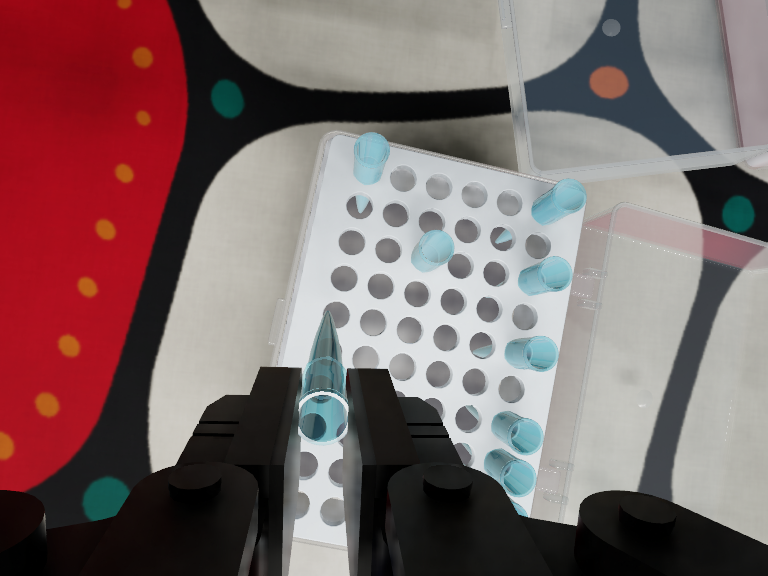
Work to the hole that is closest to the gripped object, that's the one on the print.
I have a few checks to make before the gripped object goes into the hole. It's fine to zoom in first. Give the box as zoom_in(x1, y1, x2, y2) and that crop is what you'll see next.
zoom_in(290, 270, 390, 370)
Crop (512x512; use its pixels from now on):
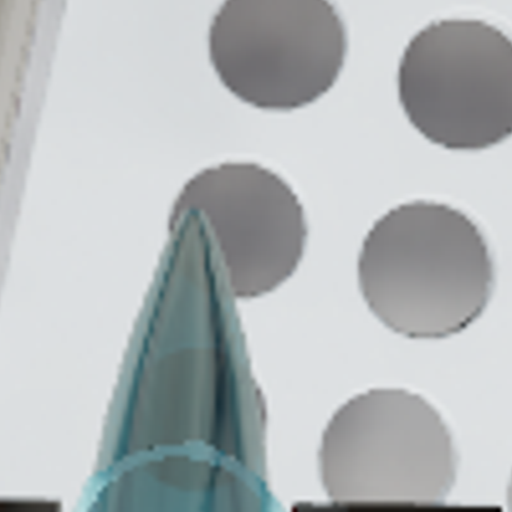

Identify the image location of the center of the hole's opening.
(238, 227)

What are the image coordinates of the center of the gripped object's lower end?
(193, 221)

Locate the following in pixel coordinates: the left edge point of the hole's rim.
(168, 227)

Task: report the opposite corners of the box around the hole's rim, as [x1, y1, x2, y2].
[169, 158, 307, 296]

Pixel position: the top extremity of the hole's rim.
(238, 157)

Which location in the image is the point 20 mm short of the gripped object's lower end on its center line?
(188, 321)

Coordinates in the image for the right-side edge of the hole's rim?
(308, 227)

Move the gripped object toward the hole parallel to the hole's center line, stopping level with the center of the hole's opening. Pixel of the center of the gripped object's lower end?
(193, 225)

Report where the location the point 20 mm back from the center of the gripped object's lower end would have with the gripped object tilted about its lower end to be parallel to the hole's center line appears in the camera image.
(195, 204)

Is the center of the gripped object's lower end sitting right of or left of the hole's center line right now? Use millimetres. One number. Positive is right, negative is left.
-2

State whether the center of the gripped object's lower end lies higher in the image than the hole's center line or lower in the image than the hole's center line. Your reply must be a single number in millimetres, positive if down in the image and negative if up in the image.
0

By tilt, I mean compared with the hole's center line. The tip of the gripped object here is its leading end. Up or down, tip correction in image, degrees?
Down 16°

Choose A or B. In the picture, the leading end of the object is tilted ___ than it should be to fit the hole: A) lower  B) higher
B
